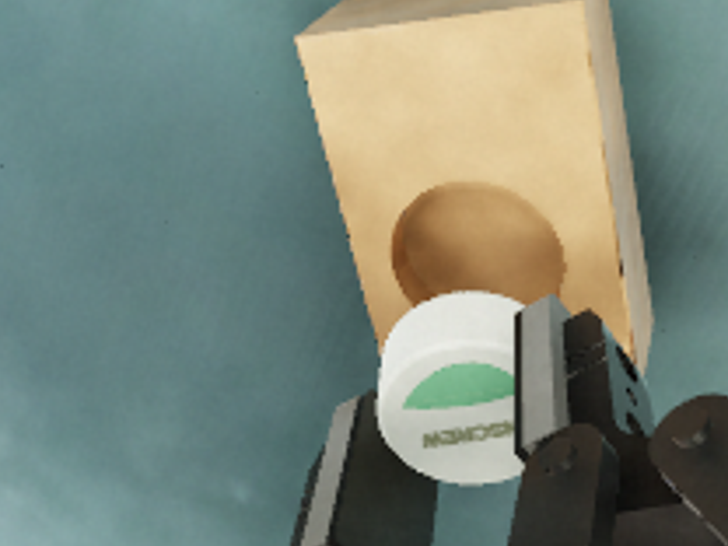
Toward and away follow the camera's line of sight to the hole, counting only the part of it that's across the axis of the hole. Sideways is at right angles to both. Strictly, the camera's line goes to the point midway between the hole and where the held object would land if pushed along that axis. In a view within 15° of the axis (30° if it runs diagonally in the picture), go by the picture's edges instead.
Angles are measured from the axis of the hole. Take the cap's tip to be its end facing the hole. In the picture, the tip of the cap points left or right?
left
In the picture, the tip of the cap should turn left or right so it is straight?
right
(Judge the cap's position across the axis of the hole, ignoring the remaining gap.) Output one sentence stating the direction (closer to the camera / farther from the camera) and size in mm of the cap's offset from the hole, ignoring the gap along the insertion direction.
The cap is 7.5 mm farther from the camera.
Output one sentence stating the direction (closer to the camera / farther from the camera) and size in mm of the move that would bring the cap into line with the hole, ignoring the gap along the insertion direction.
Move it 7.5 mm closer to the camera.
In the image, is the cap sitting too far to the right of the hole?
Yes
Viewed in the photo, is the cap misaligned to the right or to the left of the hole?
Right
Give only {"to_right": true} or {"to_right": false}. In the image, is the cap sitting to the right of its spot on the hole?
{"to_right": true}
